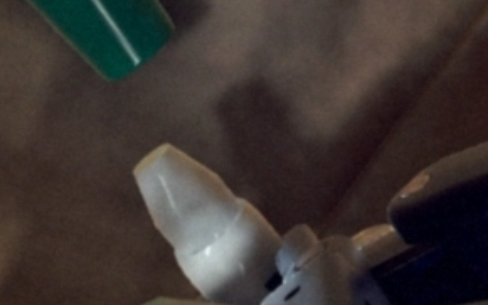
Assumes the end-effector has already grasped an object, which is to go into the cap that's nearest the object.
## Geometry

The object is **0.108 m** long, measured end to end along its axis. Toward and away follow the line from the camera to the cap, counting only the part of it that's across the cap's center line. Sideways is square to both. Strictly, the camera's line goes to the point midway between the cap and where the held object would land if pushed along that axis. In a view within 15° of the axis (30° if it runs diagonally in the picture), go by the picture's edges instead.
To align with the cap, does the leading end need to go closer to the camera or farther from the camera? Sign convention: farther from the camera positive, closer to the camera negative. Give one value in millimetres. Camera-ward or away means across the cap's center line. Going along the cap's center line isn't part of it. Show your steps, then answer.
Leading end at [151, 158], cap at [140, 52]
Gap along the axis ≈ 11.5 mm
Pushed straight in, it lands at [107, 108]
Its miss has a component of 21.6 px closer to the camera
Scale that way ≈ 1.39 px/mm
Offset = 21.6 / 1.39 = 15.5 mm
Answer: 15.5

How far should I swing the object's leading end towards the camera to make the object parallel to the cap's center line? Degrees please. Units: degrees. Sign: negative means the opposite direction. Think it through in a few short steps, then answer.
Leading end at [151, 158]
30 mm back along its center line: [253, 279]
If it were straight, that would be at [250, 271]
The difference has a component of 7.9 px closer to the camera
At about 2.54 px/mm, that's 7.9 / 2.54 = 3.1 mm
Its rear end leans asin(3.1 / 30) = 6° that way, so its leading end points farther from the camera
Answer: 6

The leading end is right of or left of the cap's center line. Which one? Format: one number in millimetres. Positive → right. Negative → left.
-10.7
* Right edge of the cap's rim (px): [171, 27]
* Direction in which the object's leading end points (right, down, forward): [-0.57, -0.72, -0.40]
